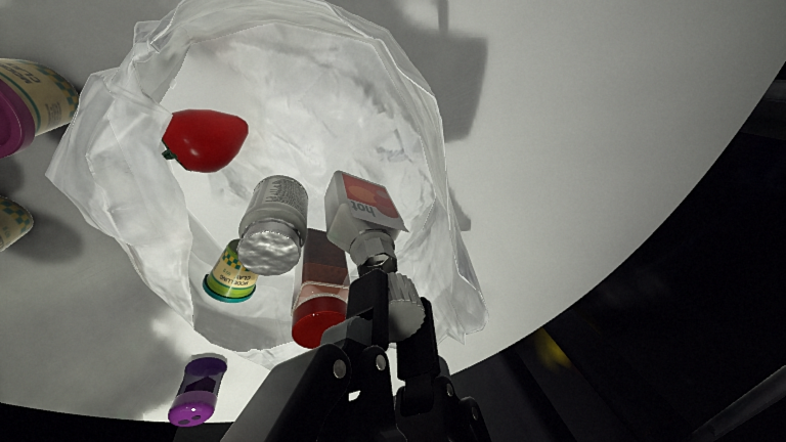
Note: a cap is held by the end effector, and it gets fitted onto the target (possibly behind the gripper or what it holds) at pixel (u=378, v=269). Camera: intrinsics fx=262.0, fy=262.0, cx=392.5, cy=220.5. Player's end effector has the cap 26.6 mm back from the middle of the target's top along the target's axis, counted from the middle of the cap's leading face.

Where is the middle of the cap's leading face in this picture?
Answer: (385,295)
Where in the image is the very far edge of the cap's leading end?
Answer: (391,314)
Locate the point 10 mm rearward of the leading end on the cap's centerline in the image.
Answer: (390,309)
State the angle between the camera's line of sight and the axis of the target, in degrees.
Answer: 44
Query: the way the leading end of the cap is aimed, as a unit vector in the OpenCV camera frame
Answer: [-0.24, -0.50, 0.83]
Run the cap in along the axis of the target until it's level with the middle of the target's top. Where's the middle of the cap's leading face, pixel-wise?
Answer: (376,263)
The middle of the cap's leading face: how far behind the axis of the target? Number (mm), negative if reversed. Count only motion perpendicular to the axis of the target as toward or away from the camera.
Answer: -5
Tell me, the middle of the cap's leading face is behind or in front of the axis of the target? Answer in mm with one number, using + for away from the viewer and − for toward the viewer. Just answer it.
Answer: -5
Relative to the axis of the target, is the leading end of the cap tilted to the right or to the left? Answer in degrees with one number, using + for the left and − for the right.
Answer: 0
